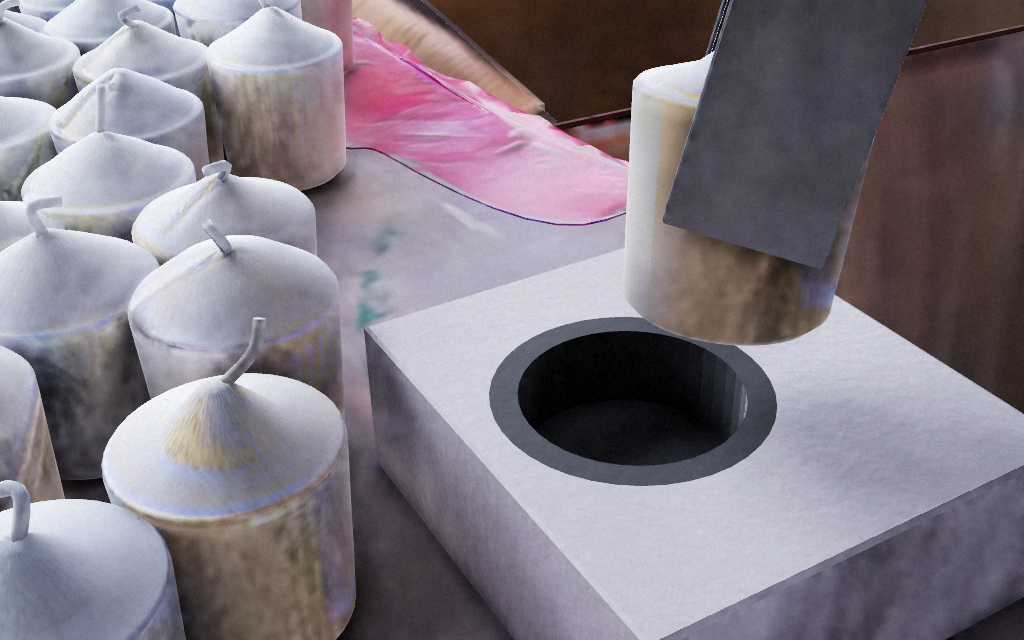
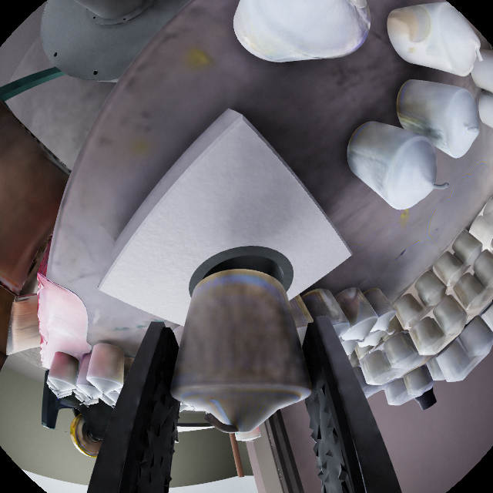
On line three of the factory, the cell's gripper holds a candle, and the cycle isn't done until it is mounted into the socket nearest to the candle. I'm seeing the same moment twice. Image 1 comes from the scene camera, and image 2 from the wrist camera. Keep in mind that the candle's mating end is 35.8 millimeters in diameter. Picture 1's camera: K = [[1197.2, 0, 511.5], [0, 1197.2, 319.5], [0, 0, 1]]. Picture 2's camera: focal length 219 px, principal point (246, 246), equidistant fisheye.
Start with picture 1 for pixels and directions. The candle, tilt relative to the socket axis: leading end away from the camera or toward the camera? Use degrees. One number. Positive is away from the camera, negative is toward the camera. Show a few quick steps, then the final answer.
Leading end at (723, 308)
10 mm back along its center line: (730, 252)
If it were straight, that would be at (728, 256)
The difference has a component of 4.9 px away from the camera
At about 2.96 px/mm, that's 4.9 / 2.96 = 1.7 mm
Its rear end leans asin(1.7 / 10) = 10° that way, so its leading end points toward the camera
So: -10
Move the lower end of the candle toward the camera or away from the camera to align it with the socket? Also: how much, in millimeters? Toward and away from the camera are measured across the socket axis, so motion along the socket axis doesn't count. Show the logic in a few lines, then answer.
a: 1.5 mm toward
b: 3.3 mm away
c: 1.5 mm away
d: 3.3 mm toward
Picture 1: leading end at (723, 308), socket at (631, 392)
Picture 2: leading end at (239, 298), socket at (242, 287)
Let g be the gap along the axis, d the offset away from picture 1's camera, and s the offset to the right in picture 1
s ≈ 14.5 mm
In picture 1 it looks 14.9 mm out along the axis: 0.81 g + 0.58 d - 0.02 s = 14.9
In picture 2 it looks -2.1 mm across the axis (right is positive): -1.0 d + 0.08 s = -2.1
Solving: g = 16.4 mm, d = 3.3 mm
So: d
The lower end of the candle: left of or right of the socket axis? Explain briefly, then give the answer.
Leading end at (723, 308), socket at (631, 392)
Gap along the axis ≈ 16.5 mm
Pushed straight in, it lands at (716, 388)
Its miss has a component of 84.0 px right
Scale that way ≈ 5.78 px/mm
Offset = 84.0 / 5.78 = 14.5 mm
So: Right
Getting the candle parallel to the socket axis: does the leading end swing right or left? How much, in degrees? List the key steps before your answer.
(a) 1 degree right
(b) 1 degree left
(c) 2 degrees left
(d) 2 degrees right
Leading end at (723, 308)
10 mm back along its center line: (730, 252)
If it were straight, that would be at (728, 256)
The difference has a component of 2.2 px right
At about 6.2 px/mm, that's 2.2 / 6.2 = 0.4 mm
Its rear end leans asin(0.4 / 10) = 2° that way, so its leading end points left
So: d
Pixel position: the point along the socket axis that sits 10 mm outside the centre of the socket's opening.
(633, 345)
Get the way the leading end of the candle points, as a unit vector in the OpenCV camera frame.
[-0.04, 0.92, 0.39]
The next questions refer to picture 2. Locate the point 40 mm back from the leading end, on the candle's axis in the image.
(241, 410)
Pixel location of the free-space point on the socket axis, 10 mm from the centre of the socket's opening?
(247, 304)
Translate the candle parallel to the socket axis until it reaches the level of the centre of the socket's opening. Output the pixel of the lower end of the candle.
(232, 267)
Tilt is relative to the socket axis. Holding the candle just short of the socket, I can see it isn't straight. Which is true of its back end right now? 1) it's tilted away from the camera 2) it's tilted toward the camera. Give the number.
2
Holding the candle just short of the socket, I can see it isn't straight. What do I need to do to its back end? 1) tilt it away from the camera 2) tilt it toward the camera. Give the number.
1
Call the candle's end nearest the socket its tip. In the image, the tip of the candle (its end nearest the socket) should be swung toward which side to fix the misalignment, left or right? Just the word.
left
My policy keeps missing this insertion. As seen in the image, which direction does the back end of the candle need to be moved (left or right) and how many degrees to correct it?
Right, 9 degrees
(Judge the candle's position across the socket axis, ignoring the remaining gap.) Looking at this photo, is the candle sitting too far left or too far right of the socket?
It's sitting too far left.
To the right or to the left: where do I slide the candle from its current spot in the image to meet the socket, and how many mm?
To the right, 2.3 mm
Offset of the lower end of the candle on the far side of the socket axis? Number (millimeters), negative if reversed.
-14.7
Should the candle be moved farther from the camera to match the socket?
Yes
